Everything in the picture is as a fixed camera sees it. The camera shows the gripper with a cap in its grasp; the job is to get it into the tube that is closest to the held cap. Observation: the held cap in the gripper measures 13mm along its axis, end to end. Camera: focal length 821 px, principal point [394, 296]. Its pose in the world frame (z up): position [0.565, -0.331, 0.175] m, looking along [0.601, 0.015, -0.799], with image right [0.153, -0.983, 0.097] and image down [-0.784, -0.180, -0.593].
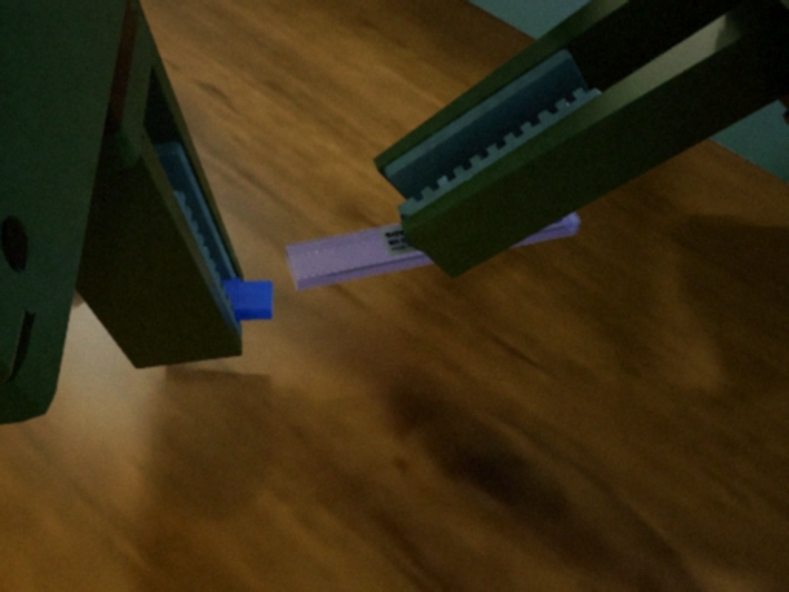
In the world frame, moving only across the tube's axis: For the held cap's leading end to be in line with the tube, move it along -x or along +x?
+x
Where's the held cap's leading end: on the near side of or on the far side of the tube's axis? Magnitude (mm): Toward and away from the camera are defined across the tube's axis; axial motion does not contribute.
Unclear from this view: probably between 2.0 mm to the near side and 8.0 mm to the far side. I'd look again from closer, or from another side.
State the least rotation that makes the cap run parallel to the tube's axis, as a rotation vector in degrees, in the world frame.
[1, 1, 14]
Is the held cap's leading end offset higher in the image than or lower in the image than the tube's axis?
lower
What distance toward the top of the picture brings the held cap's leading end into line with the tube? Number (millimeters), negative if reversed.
+6.2
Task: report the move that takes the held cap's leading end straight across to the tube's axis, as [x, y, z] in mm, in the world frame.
[3.7, 1.9, 4.8]
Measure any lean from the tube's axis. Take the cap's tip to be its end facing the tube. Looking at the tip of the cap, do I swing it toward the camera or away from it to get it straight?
Away
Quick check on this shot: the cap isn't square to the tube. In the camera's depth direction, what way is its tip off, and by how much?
Toward the camera, 10°
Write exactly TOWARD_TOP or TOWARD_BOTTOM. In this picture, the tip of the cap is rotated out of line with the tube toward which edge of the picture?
TOWARD_BOTTOM
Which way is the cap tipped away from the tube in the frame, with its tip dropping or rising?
dropping
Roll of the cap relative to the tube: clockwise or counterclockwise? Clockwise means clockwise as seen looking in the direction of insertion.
counterclockwise
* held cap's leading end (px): [272, 299]
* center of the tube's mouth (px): [291, 268]
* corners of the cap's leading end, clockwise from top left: [272, 279], [273, 290], [272, 320], [271, 310]
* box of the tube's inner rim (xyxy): [285, 246, 296, 289]
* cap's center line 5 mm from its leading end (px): [249, 300]
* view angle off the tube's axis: 81°
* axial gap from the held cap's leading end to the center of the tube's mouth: 5.4 mm
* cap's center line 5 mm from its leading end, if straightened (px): [250, 304]
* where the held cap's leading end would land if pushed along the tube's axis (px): [295, 295]
